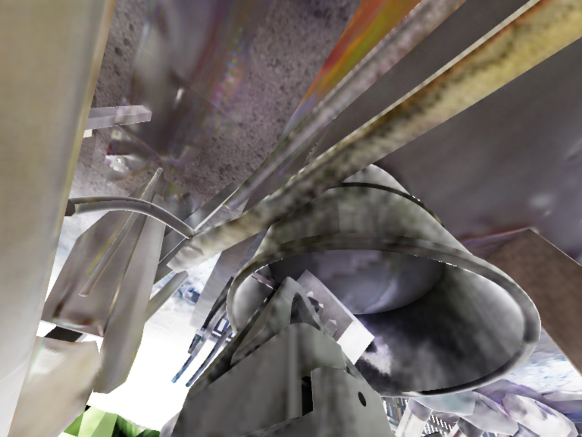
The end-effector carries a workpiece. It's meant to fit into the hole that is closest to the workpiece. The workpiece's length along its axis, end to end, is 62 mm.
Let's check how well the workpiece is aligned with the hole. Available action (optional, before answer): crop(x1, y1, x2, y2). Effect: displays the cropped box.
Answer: crop(250, 260, 350, 360)
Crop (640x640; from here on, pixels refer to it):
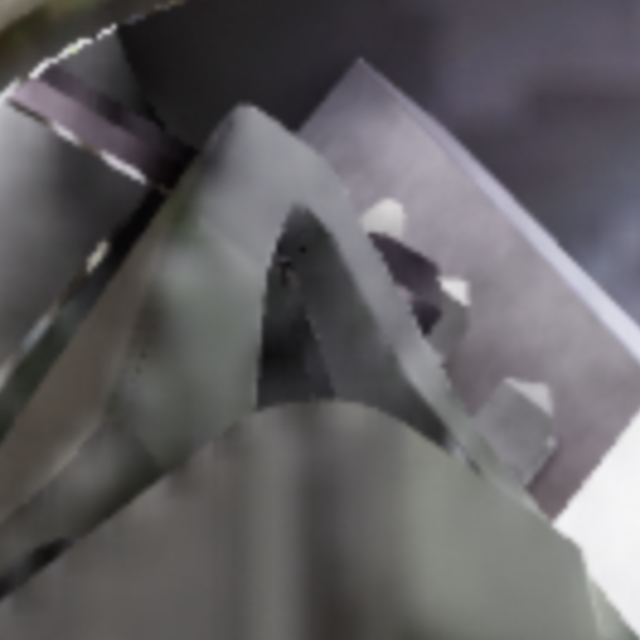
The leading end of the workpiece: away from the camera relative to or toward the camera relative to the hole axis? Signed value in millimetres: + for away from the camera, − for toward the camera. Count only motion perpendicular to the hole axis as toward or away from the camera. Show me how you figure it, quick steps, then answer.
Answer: Leading end at (410, 307), hole at (431, 325)
Gap along the axis ≈ 9.5 mm
Pushed straight in, it lands at (463, 348)
Its miss has a component of 40.1 px toward the camera
Scale that way ≈ 5.02 px/mm
Offset = 40.1 / 5.02 = 8.0 mm
Answer: -8.0
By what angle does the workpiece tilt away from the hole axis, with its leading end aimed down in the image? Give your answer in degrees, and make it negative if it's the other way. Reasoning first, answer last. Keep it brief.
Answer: Leading end at (410, 307)
50 mm back along its center line: (83, 115)
If it were straight, that would be at (98, 65)
The difference has a component of 47.9 px down in the image
At about 9.57 px/mm, that's 47.9 / 9.57 = 5.0 mm
Its tail end leans asin(5.0 / 50) = 6° that way, so its leading end points up in the image
Answer: -6
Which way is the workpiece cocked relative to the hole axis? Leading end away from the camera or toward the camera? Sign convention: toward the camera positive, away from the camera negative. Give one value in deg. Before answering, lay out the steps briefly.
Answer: If it were straight, the workpiece would be seen about 56° from end-on
It's seen about 51° from end-on
Its tail end leans 56 - 51 = 5° toward the camera, so its leading end points away from the camera
Answer: -5
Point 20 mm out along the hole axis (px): (320, 239)
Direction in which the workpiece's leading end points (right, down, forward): [0.74, 0.57, 0.35]
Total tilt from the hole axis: 8°
